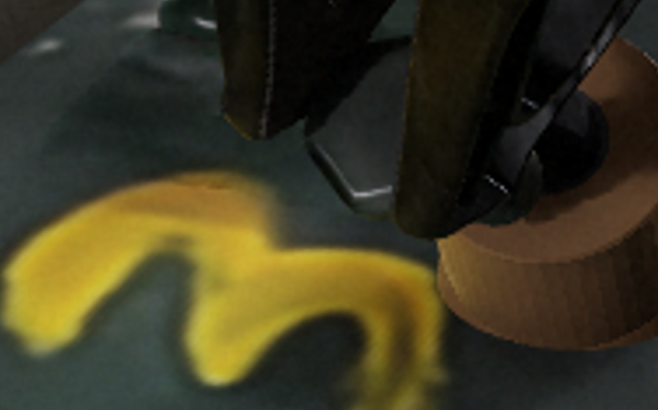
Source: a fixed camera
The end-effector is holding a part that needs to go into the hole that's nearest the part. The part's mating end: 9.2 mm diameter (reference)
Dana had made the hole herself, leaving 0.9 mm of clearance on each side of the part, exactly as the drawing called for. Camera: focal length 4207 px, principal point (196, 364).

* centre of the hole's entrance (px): (548, 139)
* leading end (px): (500, 181)
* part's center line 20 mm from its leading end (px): (438, 148)
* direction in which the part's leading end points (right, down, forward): [0.36, 0.12, 0.92]
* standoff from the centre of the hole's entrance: 4 mm
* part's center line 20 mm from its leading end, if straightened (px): (477, 88)
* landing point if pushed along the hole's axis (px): (505, 200)
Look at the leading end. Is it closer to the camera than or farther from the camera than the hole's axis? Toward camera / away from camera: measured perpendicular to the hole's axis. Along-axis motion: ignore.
closer
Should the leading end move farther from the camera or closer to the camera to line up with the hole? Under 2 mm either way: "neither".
farther
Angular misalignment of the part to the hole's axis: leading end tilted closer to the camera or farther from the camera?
farther
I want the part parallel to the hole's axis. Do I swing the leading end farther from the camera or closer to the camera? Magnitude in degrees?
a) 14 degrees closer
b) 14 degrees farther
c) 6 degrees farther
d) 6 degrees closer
a
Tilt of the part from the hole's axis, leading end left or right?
right
